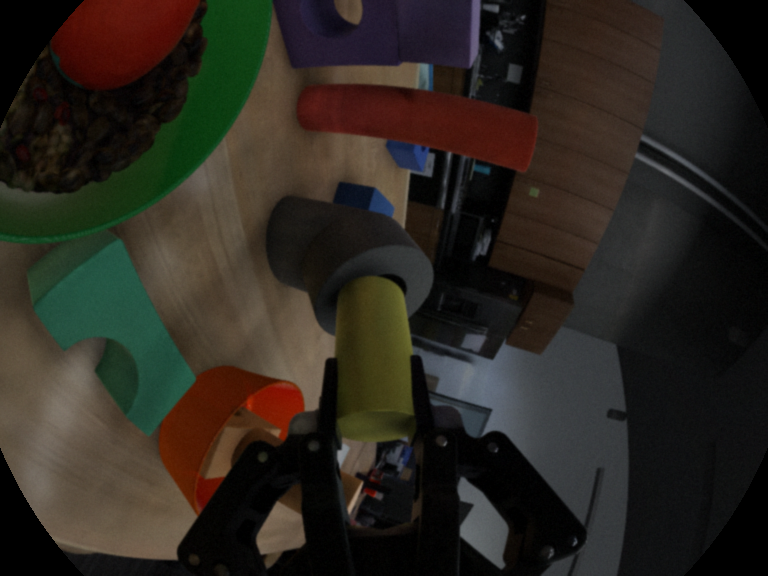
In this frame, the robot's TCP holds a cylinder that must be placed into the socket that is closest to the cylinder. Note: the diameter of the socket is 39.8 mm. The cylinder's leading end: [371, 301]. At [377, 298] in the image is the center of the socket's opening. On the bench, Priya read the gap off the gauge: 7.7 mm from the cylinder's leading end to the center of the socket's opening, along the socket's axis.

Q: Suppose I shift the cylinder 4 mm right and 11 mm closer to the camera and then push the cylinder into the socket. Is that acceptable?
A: No. That move goes the wrong way. Tilt the cylinder's back end 18° right and 9° farther from the camera, pivoting on its leading end. Move the cylinder 4 mm right and 11 mm farther from the camera. Then slide it straight in.

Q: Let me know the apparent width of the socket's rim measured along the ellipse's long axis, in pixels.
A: 64 px

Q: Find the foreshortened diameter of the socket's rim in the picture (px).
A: 40 px

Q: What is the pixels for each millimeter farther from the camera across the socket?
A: 1.0

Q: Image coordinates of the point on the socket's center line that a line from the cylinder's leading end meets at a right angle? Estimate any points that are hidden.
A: [382, 307]

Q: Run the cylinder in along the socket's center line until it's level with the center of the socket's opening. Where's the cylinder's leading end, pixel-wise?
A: [366, 292]
